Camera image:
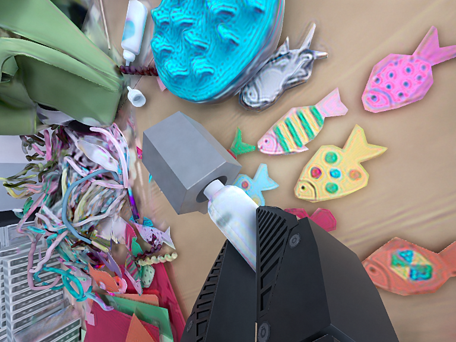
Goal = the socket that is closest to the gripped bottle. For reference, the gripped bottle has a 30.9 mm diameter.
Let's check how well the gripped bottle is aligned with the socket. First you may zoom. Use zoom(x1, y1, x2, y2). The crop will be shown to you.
zoom(170, 150, 280, 260)
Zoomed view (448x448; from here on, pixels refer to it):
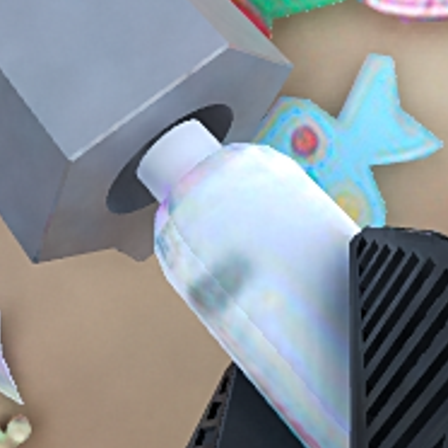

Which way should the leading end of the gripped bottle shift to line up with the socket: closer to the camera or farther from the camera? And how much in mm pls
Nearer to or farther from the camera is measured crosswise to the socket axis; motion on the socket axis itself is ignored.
Farther, 10.0 mm

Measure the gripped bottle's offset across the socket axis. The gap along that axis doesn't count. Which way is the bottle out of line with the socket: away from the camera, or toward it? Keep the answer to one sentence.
It is out of line toward the camera.

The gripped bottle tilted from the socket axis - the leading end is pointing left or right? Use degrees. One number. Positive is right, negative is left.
-2
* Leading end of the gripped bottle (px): [169, 149]
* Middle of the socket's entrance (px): [172, 160]
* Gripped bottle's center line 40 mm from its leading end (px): [316, 314]
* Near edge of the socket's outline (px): [153, 137]
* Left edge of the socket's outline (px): [110, 212]
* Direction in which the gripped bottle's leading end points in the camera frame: [-0.66, -0.67, 0.33]
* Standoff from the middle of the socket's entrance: 1.5 mm
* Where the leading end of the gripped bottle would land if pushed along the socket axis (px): [164, 143]
